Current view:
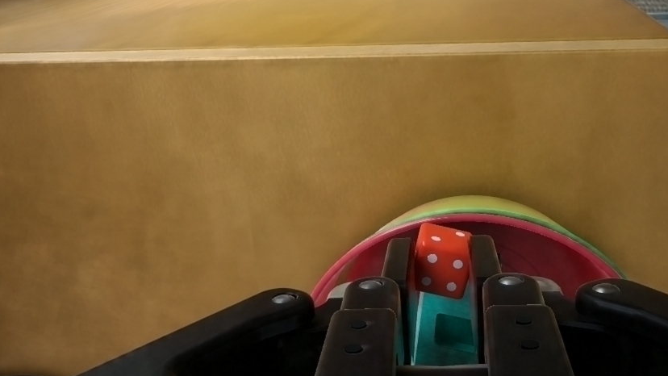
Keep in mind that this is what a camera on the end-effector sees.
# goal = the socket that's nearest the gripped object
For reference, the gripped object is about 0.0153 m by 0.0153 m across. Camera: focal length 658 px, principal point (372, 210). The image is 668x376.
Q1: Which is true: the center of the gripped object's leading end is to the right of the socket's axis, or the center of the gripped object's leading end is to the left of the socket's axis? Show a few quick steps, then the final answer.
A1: Leading end at (435, 284), socket at (463, 333)
Gap along the axis ≈ 15.7 mm
Pushed straight in, it lands at (424, 329)
Its miss has a component of 38.9 px to the left
Scale that way ≈ 3.42 px/mm
Offset = 38.9 / 3.42 = 11.4 mm
=> Left
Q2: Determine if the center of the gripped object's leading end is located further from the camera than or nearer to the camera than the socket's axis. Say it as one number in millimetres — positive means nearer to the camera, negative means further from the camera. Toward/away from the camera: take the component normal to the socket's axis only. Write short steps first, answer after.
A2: Leading end at (435, 284), socket at (463, 333)
Gap along the axis ≈ 15.7 mm
Pushed straight in, it lands at (424, 329)
Its miss has a component of 6.2 px nearer to the camera
Scale that way ≈ 1.86 px/mm
Offset = 6.2 / 1.86 = 3.3 mm
=> 3.3
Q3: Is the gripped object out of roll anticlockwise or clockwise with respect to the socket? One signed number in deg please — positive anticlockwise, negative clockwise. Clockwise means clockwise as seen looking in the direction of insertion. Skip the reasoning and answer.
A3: 3
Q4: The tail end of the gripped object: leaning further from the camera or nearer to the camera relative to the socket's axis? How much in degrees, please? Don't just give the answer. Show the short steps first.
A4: If it were straight, the gripped object would be seen about 61° from end-on
It's seen about 63° from end-on
Its tail end leans 63 - 61 = 2° further from the camera, so its leading end points nearer to the camera
=> Further, 2°
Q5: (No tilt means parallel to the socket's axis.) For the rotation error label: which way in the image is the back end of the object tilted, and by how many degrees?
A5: Right, 2°
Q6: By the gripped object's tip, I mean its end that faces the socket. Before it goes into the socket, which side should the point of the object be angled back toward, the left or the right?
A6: It should be angled back toward the right.
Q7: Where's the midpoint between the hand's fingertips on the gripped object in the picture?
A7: (442, 271)
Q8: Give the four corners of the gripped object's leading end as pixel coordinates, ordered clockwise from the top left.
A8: (410, 266), (460, 277), (462, 303), (408, 290)
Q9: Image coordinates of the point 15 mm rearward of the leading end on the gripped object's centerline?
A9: (448, 237)
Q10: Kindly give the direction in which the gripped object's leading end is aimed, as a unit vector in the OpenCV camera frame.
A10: [-0.20, 0.91, 0.37]
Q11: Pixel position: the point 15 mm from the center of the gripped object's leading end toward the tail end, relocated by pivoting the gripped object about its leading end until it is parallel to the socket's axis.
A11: (446, 237)
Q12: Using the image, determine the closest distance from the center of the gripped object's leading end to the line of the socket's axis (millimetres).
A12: 11.8 mm
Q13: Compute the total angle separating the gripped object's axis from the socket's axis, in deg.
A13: 3°
